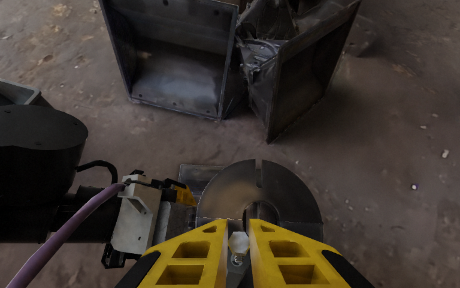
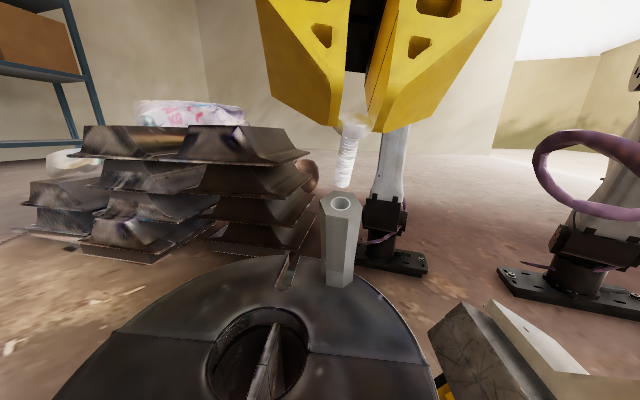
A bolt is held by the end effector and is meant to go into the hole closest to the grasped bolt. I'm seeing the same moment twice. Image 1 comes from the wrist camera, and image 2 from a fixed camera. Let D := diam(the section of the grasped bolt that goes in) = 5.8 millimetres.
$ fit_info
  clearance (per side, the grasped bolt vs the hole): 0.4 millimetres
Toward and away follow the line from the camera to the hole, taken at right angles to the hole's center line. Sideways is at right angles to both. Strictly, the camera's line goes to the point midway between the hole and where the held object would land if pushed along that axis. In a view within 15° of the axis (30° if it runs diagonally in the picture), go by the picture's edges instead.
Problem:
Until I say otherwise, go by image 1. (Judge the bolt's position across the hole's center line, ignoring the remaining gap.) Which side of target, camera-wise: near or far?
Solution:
Near.
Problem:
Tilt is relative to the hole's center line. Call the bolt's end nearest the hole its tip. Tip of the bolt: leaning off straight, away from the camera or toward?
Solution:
Away
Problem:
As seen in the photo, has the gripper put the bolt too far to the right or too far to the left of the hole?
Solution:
It has put it too far to the right.
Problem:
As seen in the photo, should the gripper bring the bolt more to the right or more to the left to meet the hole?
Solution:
It should bring it more to the left.
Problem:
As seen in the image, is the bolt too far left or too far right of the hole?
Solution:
Too far right
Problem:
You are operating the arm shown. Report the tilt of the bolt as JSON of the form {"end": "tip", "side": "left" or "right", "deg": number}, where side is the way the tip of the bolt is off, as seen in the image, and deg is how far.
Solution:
{"end": "tip", "side": "right", "deg": 6}
